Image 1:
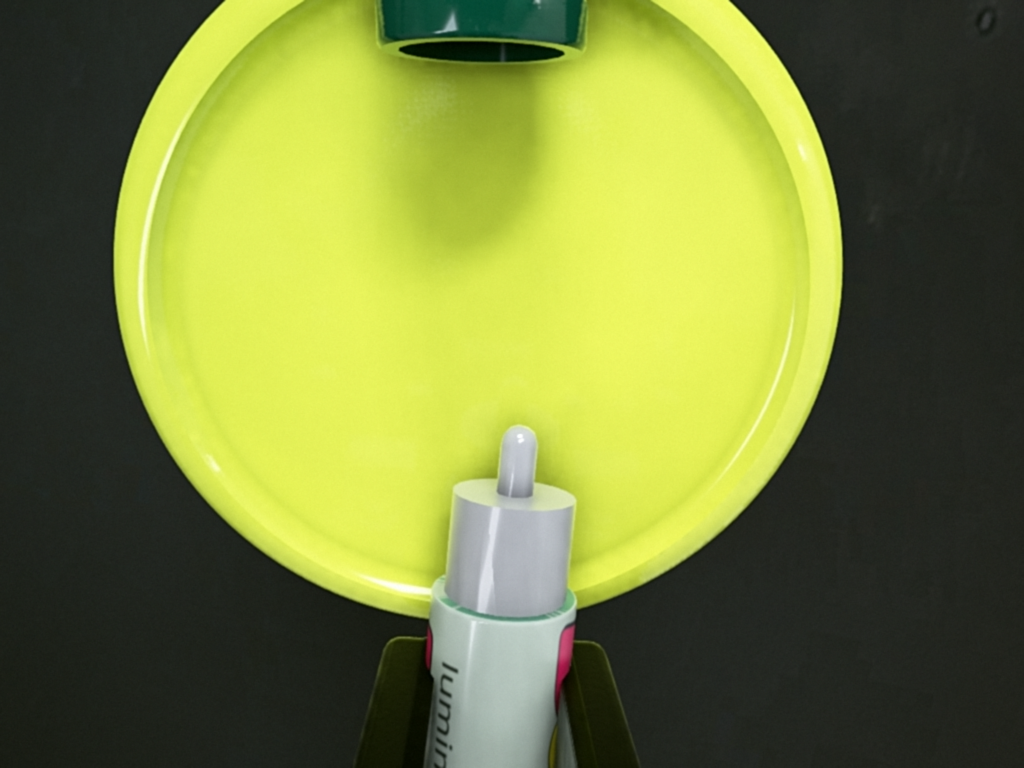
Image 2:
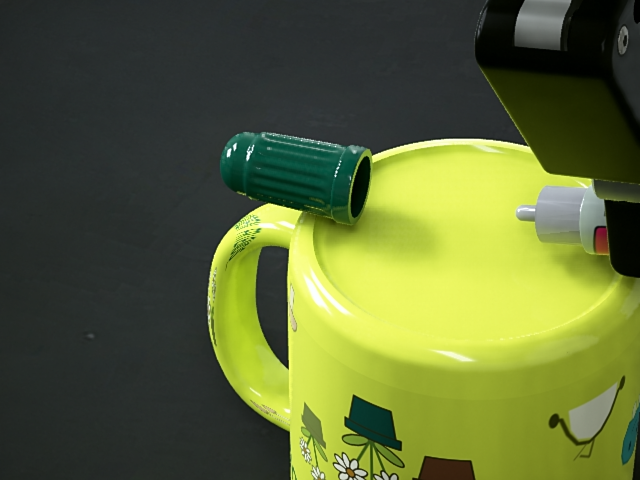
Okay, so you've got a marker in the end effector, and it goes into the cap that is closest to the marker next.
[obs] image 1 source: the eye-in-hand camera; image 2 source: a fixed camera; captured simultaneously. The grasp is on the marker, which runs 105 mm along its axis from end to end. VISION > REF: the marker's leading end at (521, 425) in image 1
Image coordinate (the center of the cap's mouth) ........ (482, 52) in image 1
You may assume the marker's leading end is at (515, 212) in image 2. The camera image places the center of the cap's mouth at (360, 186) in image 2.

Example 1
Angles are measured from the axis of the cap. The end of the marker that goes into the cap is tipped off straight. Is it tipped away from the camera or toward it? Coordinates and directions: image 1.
away

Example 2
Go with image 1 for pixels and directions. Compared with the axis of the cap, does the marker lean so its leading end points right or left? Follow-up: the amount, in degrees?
right, 4°

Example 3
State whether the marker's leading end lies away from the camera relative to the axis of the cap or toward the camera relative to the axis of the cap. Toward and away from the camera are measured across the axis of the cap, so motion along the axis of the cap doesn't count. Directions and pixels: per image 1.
away

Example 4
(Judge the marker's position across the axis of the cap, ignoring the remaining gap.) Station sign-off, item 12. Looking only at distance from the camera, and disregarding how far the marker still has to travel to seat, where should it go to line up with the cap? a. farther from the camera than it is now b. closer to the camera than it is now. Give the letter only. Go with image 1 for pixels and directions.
b
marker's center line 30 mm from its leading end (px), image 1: (497, 689)
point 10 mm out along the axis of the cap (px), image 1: (481, 168)
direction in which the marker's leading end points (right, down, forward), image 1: [0.09, -0.99, -0.09]
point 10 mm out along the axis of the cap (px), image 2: (401, 195)
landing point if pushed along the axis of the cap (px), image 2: (366, 181)
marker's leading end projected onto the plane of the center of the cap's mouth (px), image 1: (529, 55)
